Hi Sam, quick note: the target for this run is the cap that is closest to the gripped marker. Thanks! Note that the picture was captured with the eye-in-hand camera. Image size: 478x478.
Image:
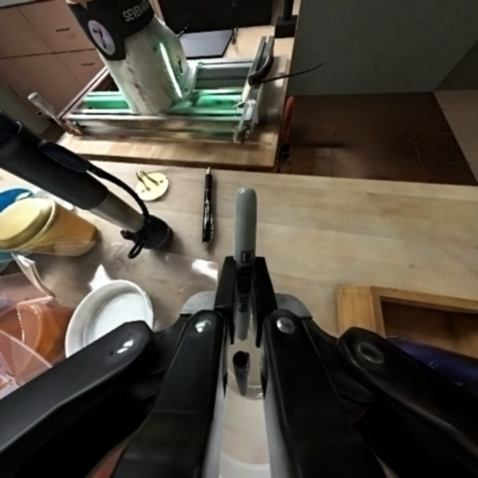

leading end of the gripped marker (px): [242, 340]
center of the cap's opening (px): [240, 359]
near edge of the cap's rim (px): [240, 367]
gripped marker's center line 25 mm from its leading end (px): [242, 315]
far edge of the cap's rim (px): [239, 351]
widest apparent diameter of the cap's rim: 16 px
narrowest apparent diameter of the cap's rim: 13 px
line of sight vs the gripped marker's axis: 33°
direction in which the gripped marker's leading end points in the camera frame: [-0.01, 0.92, 0.38]
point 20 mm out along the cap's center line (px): [238, 343]
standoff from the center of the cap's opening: 26.6 mm
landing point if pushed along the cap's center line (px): [244, 361]

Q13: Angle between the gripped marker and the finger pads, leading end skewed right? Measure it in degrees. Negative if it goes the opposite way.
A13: 0

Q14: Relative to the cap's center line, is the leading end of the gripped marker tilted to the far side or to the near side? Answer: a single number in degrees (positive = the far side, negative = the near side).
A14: 0

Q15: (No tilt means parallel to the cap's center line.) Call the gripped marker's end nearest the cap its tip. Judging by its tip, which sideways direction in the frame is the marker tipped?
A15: Left
